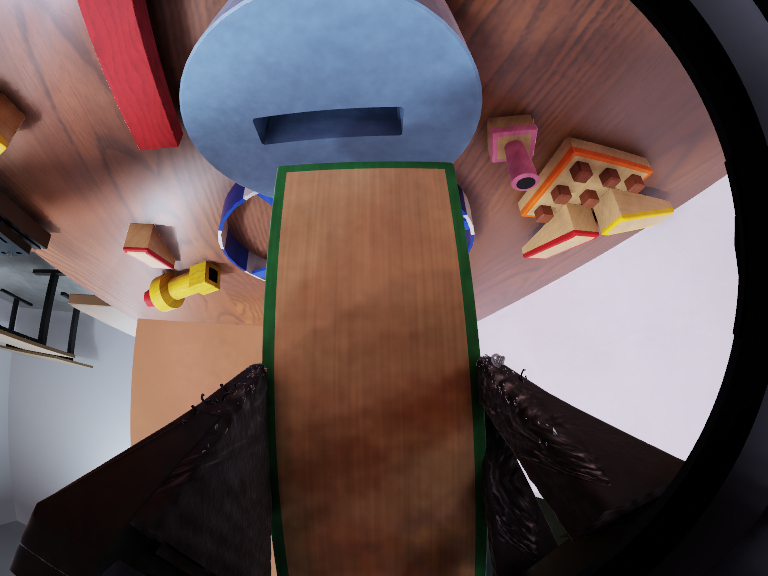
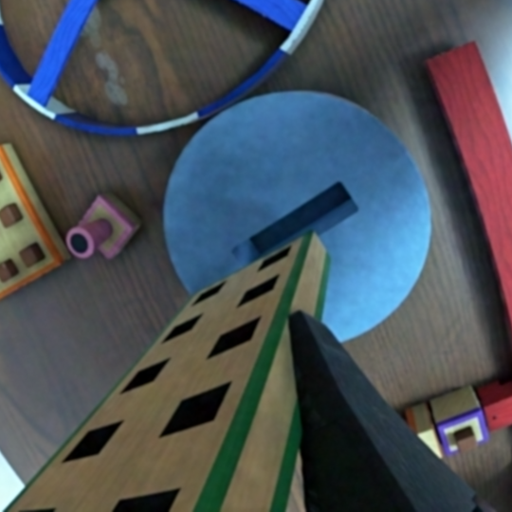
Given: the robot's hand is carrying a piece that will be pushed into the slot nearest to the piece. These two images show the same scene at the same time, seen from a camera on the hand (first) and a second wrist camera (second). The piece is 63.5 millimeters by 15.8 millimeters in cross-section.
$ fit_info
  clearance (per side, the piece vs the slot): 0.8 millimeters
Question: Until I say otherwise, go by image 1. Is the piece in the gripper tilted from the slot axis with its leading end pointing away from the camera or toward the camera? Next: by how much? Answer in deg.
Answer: Toward, 2°
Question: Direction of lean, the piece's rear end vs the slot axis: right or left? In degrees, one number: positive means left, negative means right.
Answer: 0
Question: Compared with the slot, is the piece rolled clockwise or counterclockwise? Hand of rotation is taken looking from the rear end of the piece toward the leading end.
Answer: Clockwise
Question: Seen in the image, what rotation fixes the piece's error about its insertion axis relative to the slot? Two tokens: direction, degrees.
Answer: anticlockwise 2
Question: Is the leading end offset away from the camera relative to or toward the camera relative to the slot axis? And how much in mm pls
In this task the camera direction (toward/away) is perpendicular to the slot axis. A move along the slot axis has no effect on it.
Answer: Toward, 5 mm
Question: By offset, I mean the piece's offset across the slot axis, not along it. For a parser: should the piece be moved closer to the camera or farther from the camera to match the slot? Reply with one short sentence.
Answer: It should be moved farther from the camera.
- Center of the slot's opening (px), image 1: (328, 124)
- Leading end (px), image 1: (365, 172)
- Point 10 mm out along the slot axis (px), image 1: (326, 140)
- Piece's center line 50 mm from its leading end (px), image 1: (369, 304)
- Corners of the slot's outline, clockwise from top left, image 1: (251, 118), (404, 106), (402, 135), (262, 145)
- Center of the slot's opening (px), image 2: (293, 231)
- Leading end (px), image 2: (259, 278)
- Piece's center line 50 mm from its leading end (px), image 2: (230, 332)
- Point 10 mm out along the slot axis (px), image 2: (291, 237)
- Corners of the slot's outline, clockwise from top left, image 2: (229, 249), (340, 180), (360, 210), (249, 277)
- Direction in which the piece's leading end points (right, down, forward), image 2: [0.20, -0.10, 0.98]
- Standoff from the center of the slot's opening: 32 mm
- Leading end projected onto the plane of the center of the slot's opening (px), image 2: (270, 253)
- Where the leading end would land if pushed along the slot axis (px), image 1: (364, 116)
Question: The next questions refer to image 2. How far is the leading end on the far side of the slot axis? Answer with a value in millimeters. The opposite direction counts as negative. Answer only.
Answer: 15
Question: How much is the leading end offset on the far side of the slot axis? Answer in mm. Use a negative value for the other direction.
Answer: 15
